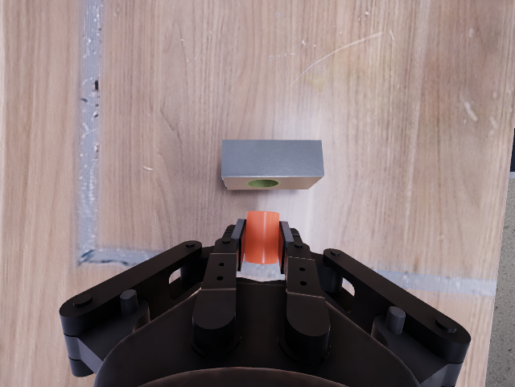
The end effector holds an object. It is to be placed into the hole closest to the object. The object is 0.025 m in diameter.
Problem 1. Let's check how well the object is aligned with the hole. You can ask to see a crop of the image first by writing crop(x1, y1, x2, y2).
crop(200, 130, 370, 300)
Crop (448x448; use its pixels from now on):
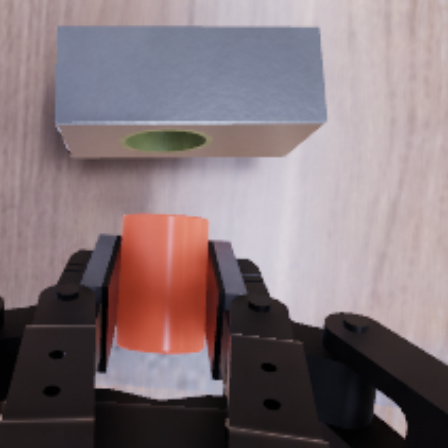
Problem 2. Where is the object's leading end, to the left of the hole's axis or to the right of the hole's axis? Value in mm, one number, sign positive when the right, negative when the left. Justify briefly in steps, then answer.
Leading end at [165, 218], hole at [165, 141]
Gap along the axis ≈ 26.5 mm
Pushed straight in, it lands at [164, 130]
Its miss has a component of 1.2 px to the left
Scale that way ≈ 3.21 px/mm
Offset = 1.2 / 3.21 = 0.4 mm
Final answer: -0.4
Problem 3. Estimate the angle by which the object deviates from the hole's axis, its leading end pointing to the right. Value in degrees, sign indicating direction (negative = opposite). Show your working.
Leading end at [165, 218]
30 mm back along its center line: [161, 325]
If it were straight, that would be at [168, 326]
The difference has a component of 7.0 px to the left
At about 3.59 px/mm, that's 7.0 / 3.59 = 1.9 mm
Its back end leans asin(1.9 / 30) = 4° that way, so its leading end points to the right
Final answer: 4
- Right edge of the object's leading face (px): [209, 220]
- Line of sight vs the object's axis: 85°
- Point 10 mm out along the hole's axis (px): [166, 172]
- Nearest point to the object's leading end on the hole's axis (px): [167, 223]
